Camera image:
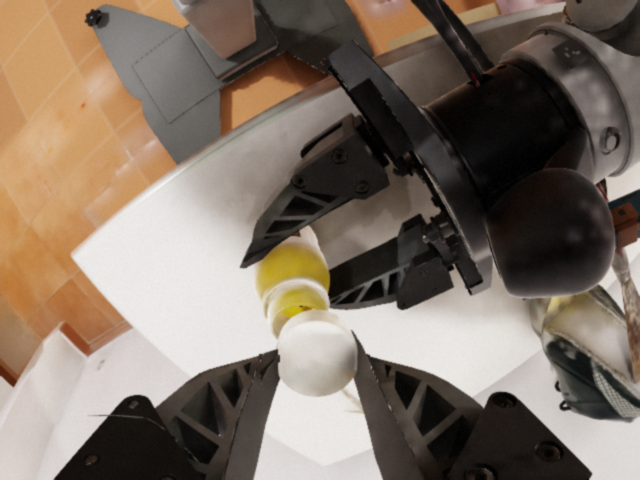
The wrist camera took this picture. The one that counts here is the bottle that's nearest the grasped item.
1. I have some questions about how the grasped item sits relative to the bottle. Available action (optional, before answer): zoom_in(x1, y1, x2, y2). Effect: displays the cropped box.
zoom_in(230, 270, 370, 410)
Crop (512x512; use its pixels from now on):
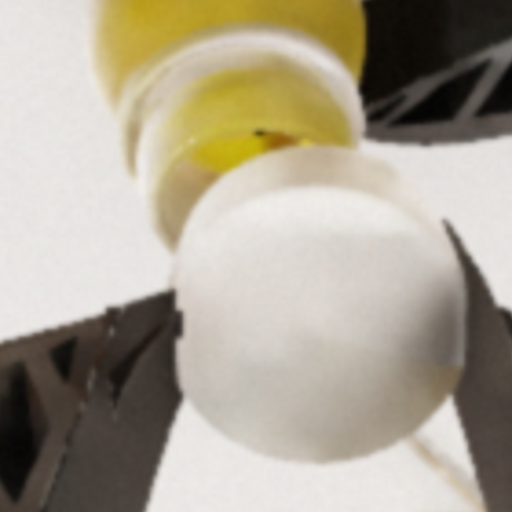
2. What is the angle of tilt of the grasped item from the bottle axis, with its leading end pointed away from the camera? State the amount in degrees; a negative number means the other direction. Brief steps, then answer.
If it were straight, the grasped item would be seen about 46° from end-on
It's seen about 21° from end-on
Its back end leans 46 - 21 = 25° closer to the camera, so its leading end points farther from the camera
Answer: 25
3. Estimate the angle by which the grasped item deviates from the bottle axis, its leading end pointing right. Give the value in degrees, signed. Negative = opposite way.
4
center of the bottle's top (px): (259, 211)
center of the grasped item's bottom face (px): (315, 277)
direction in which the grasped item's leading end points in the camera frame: [-0.03, -0.01, 1.00]
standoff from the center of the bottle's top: 11.8 mm
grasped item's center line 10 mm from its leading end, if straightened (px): (330, 342)
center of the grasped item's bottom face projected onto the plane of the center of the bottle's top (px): (299, 209)
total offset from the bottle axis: 4.8 mm
